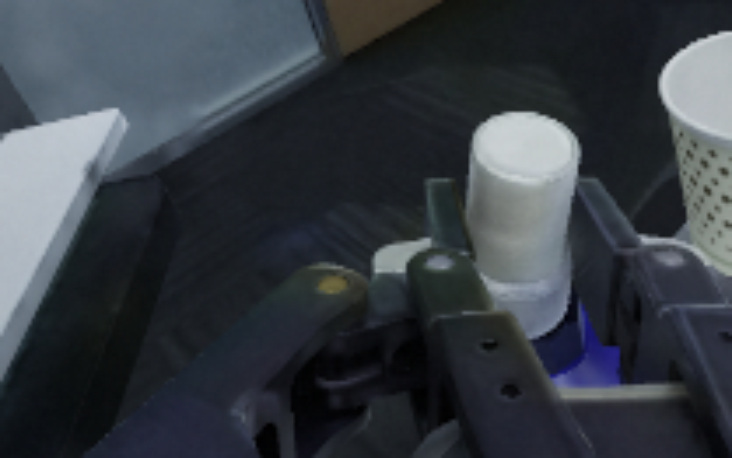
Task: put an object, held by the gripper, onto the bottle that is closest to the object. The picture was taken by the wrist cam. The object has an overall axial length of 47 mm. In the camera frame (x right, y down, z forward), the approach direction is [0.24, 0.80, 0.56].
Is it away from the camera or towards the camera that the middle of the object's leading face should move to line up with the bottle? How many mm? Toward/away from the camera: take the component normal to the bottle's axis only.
1 mm towards

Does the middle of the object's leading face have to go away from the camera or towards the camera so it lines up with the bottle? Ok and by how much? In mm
1 mm towards

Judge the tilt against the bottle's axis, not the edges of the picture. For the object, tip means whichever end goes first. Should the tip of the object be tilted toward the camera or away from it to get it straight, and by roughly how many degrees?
Toward the camera, 8°

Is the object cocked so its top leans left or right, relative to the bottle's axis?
Right
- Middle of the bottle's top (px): [532, 306]
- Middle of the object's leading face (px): [506, 291]
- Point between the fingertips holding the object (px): [507, 215]
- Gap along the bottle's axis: 6 mm
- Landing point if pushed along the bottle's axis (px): [510, 308]
